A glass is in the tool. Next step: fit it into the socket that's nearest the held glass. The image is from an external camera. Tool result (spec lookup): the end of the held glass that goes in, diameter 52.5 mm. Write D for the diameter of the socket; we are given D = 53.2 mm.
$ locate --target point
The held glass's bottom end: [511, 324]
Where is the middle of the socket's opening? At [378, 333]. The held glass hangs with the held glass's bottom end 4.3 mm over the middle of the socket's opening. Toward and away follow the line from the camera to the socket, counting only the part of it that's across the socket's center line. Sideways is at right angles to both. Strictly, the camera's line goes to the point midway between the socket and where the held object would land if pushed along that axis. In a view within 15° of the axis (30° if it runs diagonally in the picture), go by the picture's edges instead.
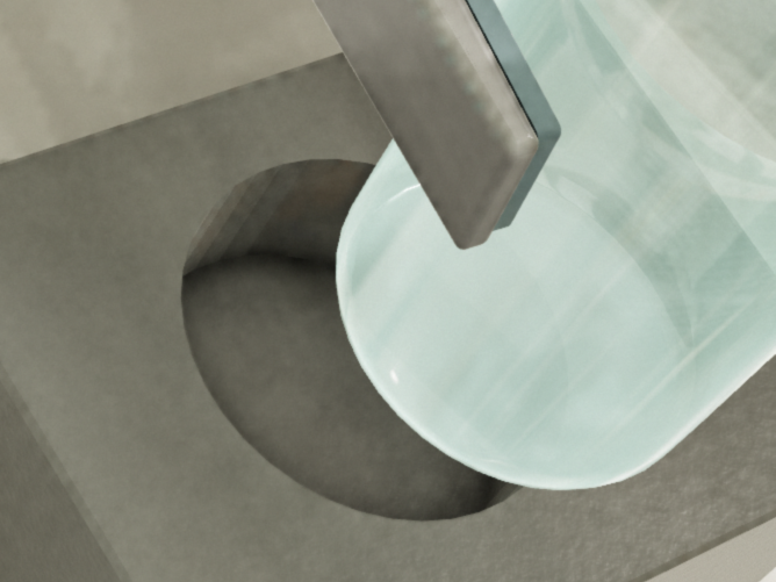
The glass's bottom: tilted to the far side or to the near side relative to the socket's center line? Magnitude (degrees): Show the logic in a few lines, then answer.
Bottom at [511, 324]
50 mm back along its center line: [699, 95]
If it were straight, that would be at [698, 101]
The difference has a component of 4.9 px to the far side
At about 6.0 px/mm, that's 4.9 / 6.0 = 0.8 mm
Its back end leans asin(0.8 / 50) = 1° that way, so its bottom points to the near side
Answer: Near side, 1°

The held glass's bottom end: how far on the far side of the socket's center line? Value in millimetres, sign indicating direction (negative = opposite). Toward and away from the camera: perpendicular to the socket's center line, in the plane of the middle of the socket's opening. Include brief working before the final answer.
Bottom at [511, 324], socket at [378, 333]
Gap along the axis ≈ 4.3 mm
Pushed straight in, it lands at [496, 341]
Its miss has a component of 68.0 px to the far side
Scale that way ≈ 5.94 px/mm
Offset = 68.0 / 5.94 = 11.4 mm
Answer: 11.4
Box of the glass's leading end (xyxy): [332, 166, 685, 494]
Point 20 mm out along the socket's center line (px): [442, 250]
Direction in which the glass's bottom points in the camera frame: [-0.34, 0.53, 0.78]
